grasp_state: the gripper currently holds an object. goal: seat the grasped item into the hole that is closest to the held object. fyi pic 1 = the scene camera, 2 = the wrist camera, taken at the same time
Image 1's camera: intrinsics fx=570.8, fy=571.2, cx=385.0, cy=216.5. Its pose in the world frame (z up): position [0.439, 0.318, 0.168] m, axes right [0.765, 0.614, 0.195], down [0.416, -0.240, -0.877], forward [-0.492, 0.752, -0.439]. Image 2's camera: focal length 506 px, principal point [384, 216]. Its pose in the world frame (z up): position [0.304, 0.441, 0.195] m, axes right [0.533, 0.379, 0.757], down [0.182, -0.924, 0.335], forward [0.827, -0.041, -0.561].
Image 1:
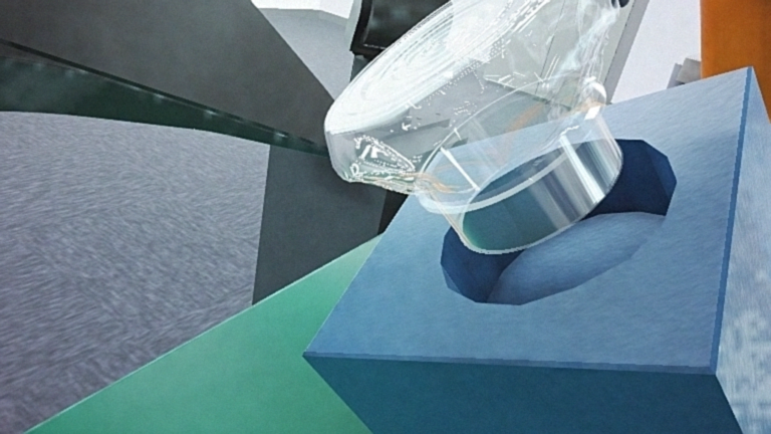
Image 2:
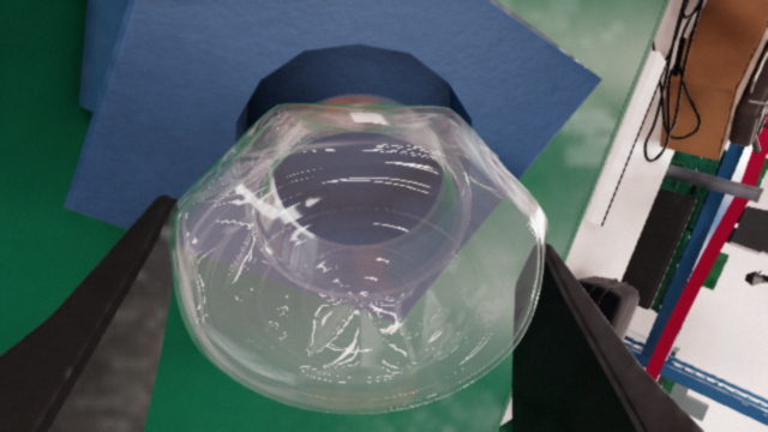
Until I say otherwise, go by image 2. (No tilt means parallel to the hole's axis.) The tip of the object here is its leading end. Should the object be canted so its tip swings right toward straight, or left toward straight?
Left
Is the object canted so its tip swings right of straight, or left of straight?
Right
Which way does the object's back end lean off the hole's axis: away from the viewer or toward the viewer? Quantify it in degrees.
Toward, 0.9°
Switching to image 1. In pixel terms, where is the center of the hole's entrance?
[546, 213]
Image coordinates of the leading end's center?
[534, 190]
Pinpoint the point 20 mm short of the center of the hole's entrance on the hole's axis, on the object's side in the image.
[509, 147]
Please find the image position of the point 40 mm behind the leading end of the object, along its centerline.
[443, 47]
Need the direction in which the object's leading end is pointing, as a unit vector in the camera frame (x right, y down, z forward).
[0.57, 0.72, 0.39]
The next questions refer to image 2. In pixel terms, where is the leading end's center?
[359, 178]
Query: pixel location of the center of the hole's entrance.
[356, 164]
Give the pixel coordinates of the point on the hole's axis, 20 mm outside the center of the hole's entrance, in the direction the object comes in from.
[361, 210]
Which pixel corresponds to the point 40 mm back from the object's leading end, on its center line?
[361, 298]
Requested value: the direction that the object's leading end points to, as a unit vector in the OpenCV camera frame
[-0.05, -0.57, 0.82]
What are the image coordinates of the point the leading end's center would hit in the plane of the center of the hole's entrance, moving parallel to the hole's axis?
[357, 164]
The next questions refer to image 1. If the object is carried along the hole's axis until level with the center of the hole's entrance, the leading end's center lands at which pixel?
[547, 212]
